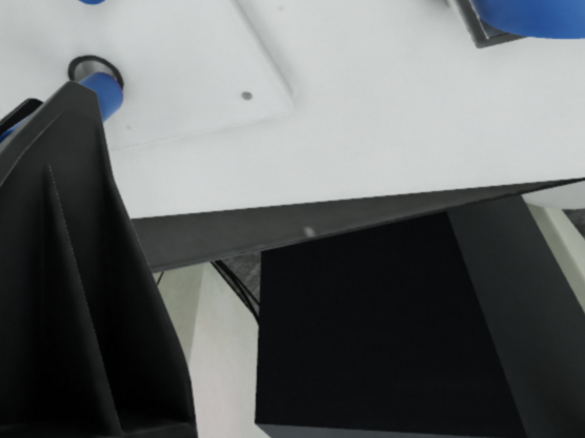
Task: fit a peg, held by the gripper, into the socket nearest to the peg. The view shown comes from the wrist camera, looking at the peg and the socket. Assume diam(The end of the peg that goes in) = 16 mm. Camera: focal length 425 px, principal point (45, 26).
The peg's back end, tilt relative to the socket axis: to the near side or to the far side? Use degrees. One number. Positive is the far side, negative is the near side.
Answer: -10

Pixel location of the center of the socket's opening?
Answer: (95, 79)

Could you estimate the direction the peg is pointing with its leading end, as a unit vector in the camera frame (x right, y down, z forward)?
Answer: [0.57, -0.23, 0.79]

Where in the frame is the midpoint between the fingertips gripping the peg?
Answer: (58, 95)

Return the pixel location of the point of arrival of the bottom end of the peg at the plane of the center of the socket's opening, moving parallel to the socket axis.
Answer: (108, 83)

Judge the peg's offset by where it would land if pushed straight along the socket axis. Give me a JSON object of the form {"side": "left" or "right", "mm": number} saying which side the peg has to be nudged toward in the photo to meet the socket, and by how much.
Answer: {"side": "left", "mm": 4.8}

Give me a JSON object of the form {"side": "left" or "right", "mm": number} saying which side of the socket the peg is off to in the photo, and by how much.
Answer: {"side": "right", "mm": 4.8}

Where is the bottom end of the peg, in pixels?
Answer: (103, 92)

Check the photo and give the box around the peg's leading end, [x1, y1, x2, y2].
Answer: [84, 71, 123, 113]

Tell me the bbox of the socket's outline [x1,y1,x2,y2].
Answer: [74, 60, 117, 97]

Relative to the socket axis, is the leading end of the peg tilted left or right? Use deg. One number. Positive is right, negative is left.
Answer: 15

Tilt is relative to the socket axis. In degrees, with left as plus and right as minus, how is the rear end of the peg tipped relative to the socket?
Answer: +15°
